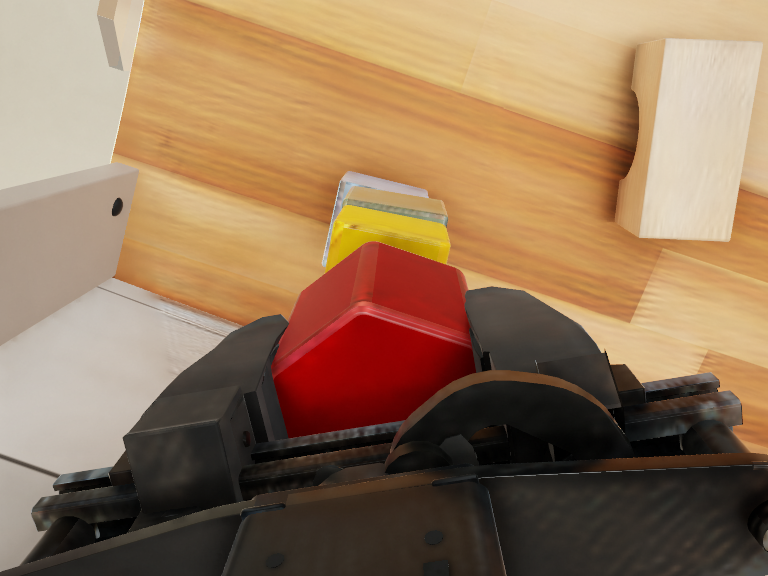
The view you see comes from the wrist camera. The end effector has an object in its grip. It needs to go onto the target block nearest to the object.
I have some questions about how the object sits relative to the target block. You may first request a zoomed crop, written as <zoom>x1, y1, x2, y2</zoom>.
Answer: <zoom>210, 130, 530, 450</zoom>
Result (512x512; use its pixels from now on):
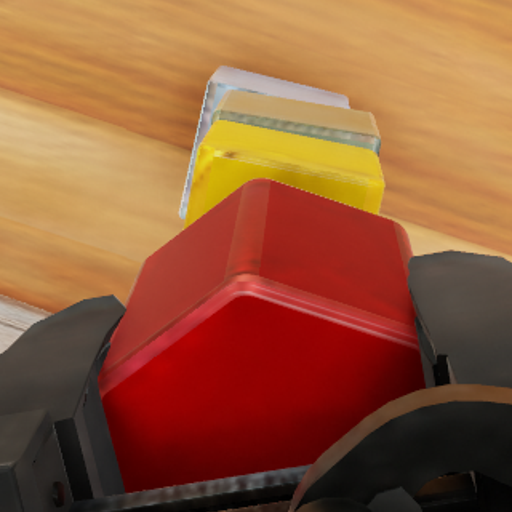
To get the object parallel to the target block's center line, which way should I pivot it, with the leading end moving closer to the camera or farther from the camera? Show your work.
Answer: If it were straight, the object would be seen about 19° from end-on
It's seen about 22° from end-on
Its back end leans 22 - 19 = 3° farther from the camera, so its leading end points closer to the camera
Answer: Farther
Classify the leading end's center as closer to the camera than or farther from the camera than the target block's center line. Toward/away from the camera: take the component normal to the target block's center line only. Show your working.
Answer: Leading end at (284, 318), target block at (273, 256)
Gap along the axis ≈ 17.5 mm
Pushed straight on, it lands at (287, 283)
Its miss has a component of 24.3 px farther from the camera
Scale that way ≈ 6.21 px/mm
Offset = 24.3 / 6.21 = 3.9 mm
Answer: Farther
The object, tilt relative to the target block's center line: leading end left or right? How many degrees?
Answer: Left, 1°
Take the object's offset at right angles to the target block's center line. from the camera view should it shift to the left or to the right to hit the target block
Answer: to the left
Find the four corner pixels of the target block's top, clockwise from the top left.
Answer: (199, 144), (384, 181), (343, 363), (166, 328)
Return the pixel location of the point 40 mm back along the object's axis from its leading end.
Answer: (276, 457)
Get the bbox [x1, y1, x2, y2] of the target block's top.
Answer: [166, 144, 384, 363]
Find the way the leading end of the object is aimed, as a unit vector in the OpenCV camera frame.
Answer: [0.03, -0.32, 0.95]
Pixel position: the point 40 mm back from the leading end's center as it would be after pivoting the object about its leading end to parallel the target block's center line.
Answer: (272, 437)
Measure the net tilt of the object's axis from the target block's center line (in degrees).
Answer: 3°
